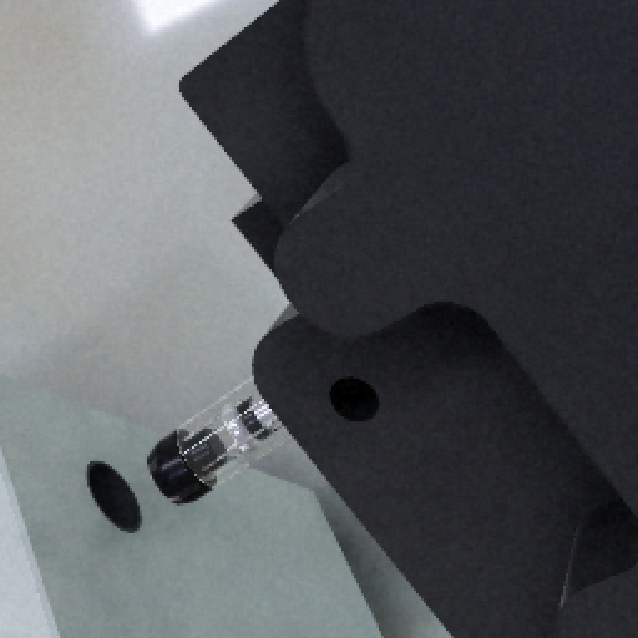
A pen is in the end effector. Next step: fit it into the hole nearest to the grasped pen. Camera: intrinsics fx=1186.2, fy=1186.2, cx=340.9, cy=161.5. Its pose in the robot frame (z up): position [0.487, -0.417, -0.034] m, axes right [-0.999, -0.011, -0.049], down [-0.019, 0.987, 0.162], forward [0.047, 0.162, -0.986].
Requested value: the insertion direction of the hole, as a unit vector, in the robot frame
[0.79, 0.62, 0.00]
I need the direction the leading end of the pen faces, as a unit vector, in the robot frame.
[0.81, 0.59, 0.02]
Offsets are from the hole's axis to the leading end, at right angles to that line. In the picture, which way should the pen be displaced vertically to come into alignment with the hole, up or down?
Up
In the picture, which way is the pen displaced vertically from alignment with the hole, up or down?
Down
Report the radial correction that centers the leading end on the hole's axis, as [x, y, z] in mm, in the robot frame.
[1.0, -1.2, -2.0]
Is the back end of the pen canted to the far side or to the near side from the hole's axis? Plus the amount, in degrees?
1.5° to the far side
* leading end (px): (164,479)
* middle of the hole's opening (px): (114,496)
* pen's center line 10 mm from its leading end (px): (230,435)
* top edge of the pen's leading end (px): (146,450)
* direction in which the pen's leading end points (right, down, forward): [-0.81, 0.57, 0.11]
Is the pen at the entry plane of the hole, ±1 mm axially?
no
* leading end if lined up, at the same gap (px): (159,463)
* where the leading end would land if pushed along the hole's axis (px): (118,512)
